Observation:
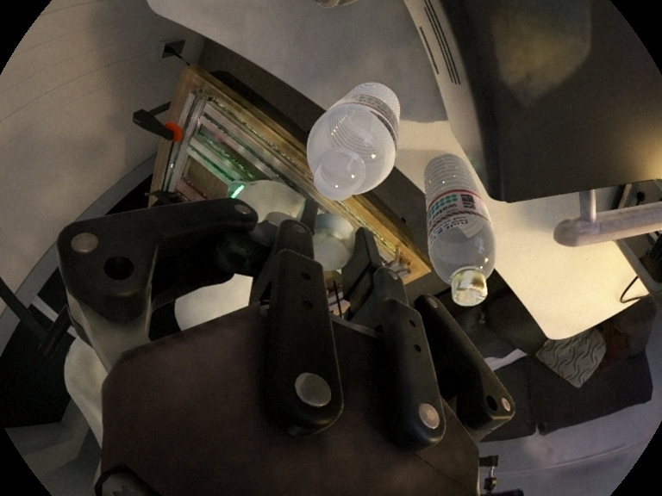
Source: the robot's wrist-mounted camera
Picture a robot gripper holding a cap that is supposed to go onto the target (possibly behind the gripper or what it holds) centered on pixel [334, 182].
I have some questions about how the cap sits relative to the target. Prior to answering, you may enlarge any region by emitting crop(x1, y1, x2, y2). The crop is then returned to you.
crop(270, 150, 400, 280)
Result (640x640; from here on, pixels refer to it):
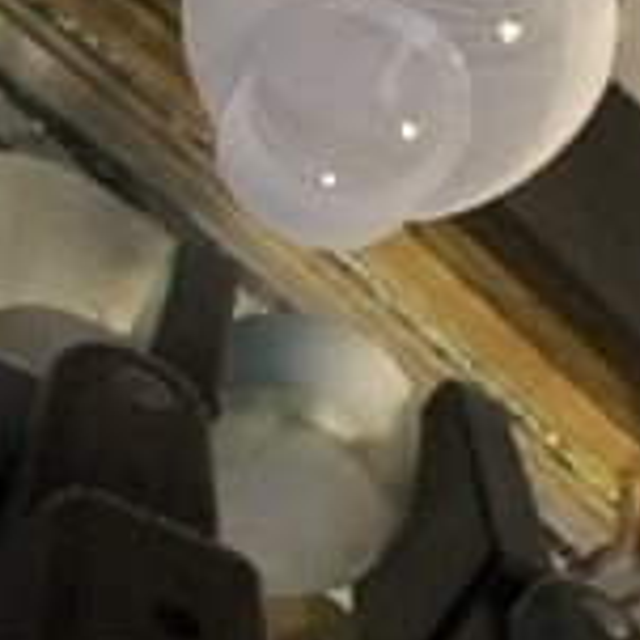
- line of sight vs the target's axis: 33°
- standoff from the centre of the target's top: 23.5 mm
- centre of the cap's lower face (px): (291, 419)
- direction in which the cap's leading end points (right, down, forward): [0.15, -0.66, 0.74]
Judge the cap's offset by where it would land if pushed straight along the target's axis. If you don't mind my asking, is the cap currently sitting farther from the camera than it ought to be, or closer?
farther
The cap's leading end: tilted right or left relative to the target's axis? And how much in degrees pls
left, 4°
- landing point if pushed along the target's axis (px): (341, 291)
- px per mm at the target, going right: 9.1
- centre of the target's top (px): (319, 160)
